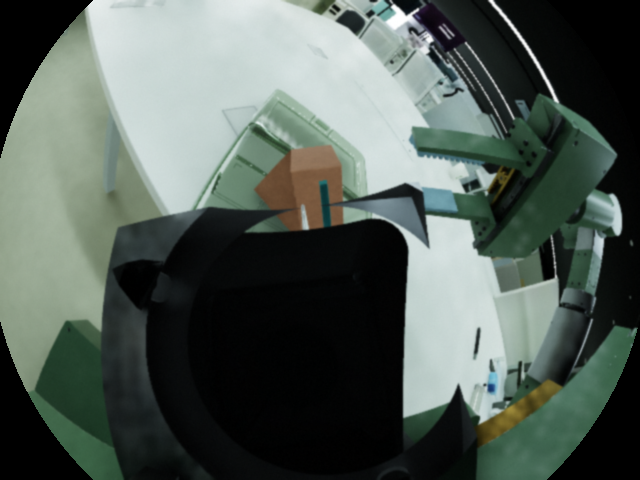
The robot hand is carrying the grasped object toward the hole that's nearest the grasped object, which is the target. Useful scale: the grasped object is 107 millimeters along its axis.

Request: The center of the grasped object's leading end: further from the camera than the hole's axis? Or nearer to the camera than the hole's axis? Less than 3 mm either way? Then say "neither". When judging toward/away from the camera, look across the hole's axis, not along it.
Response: nearer
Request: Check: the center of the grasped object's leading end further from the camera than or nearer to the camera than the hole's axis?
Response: nearer
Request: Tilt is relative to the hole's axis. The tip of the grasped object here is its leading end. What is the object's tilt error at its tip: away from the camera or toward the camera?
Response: The tip is off by 24° toward the camera.
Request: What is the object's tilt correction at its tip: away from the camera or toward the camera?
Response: The tip needs 24° away from the camera.
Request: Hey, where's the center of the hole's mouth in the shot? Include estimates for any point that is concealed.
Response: x=326, y=218
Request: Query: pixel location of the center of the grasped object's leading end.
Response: x=306, y=226
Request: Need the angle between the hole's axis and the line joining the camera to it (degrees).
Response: 36
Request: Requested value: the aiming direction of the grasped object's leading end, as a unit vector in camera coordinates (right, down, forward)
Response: [-0.13, -0.90, 0.41]
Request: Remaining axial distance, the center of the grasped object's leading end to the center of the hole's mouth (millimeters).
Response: 14 mm
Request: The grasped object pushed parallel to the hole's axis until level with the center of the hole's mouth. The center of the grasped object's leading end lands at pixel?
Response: x=305, y=213
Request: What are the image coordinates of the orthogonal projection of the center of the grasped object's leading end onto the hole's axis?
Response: x=329, y=230
